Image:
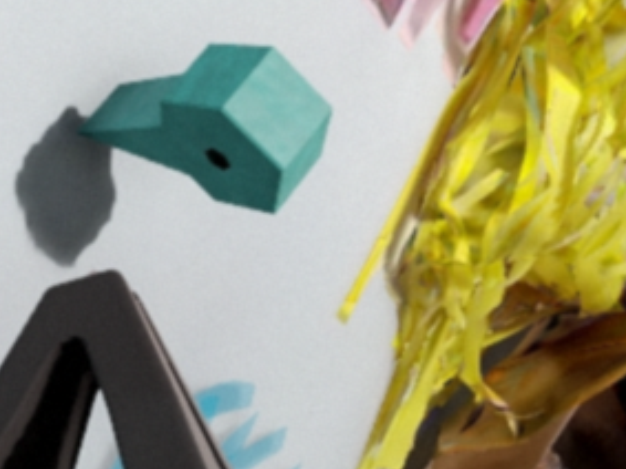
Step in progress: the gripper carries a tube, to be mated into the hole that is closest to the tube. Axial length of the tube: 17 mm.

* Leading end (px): (101, 278)
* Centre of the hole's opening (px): (217, 159)
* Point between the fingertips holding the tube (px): (93, 291)
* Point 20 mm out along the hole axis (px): (154, 235)
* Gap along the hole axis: 33.0 mm
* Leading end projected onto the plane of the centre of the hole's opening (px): (208, 150)
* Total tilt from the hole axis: 13.9°
